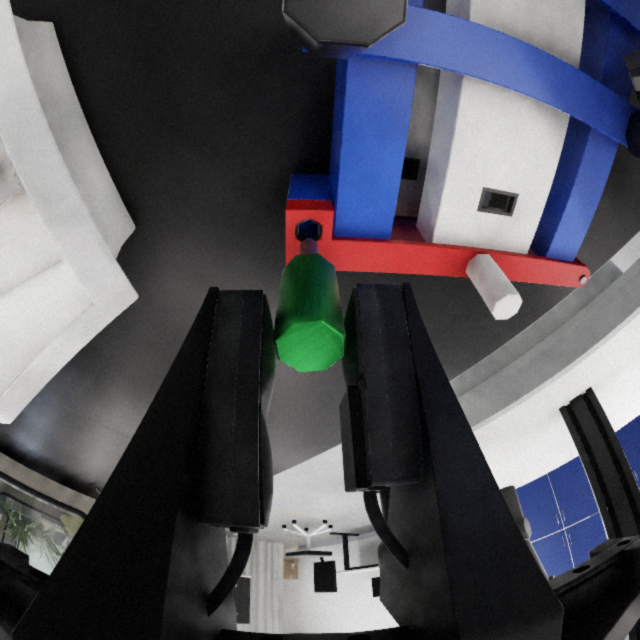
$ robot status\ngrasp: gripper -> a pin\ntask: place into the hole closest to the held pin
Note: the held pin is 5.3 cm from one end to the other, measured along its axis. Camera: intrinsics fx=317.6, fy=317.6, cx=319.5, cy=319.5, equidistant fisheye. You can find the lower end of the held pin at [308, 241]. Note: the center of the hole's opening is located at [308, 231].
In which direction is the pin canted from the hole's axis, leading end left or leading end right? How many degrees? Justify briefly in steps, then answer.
Leading end at [308, 241]
50 mm back along its center line: [310, 339]
If it were straight, that would be at [310, 355]
The difference has a component of 0.0 px right
At about 4.81 px/mm, that's 0.0 / 4.81 = 0.0 mm
Its back end leans asin(0.0 / 50) = 0° that way
=> 0°

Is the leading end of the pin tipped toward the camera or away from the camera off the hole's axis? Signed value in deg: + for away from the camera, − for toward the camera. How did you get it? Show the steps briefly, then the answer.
If it were straight, the pin would be seen about 28° from end-on
It's seen about 23° from end-on
Its back end leans 28 - 23 = 5° toward the camera, so its leading end points away from the camera
=> 5

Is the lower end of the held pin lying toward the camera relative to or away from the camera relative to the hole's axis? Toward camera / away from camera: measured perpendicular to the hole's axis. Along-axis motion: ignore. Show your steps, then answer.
Leading end at [308, 241], hole at [308, 231]
Gap along the axis ≈ 3.1 mm
Pushed straight in, it lands at [308, 237]
Its miss has a component of 5.5 px away from the camera
Scale that way ≈ 2.58 px/mm
Offset = 5.5 / 2.58 = 2.1 mm
=> Away

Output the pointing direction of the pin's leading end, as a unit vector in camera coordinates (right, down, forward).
[-0.03, -0.60, 0.80]
